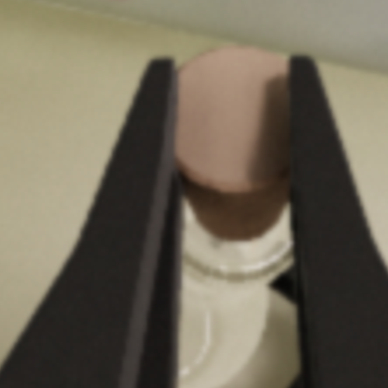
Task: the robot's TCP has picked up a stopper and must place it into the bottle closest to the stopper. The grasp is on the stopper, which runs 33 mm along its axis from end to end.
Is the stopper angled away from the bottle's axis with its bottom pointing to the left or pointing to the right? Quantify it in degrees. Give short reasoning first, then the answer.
Bottom at [237, 197]
30 mm back along its center line: [237, 123]
If it were straight, that would be at [266, 153]
The difference has a component of 28.0 px to the left
At about 6.99 px/mm, that's 28.0 / 6.99 = 4.0 mm
Its rear end leans asin(4.0 / 30) = 8° that way, so its bottom points to the right
Final answer: 8° right
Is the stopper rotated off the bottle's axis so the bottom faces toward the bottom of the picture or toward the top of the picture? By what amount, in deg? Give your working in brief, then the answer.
Bottom at [237, 197]
30 mm back along its center line: [237, 123]
If it were straight, that would be at [266, 153]
The difference has a component of 29.8 px toward the top of the picture
At about 6.78 px/mm, that's 29.8 / 6.78 = 4.4 mm
Its rear end leans asin(4.4 / 30) = 8° that way, so its bottom points toward the bottom of the picture
Final answer: 8° down
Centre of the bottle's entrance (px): [236, 203]
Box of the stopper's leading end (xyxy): [189, 153, 286, 243]
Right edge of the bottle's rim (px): [298, 204]
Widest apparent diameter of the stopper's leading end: 97 px
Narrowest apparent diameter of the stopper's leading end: 90 px
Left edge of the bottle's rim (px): [174, 201]
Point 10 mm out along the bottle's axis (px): [244, 190]
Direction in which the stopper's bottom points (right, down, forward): [0.01, 0.49, 0.87]
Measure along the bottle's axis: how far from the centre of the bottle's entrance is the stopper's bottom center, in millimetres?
Can't tell exactly when looking along the axis: roughly 0 to 14 mm. A look from the side would help.
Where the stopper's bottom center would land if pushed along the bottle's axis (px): [235, 201]
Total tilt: 11°
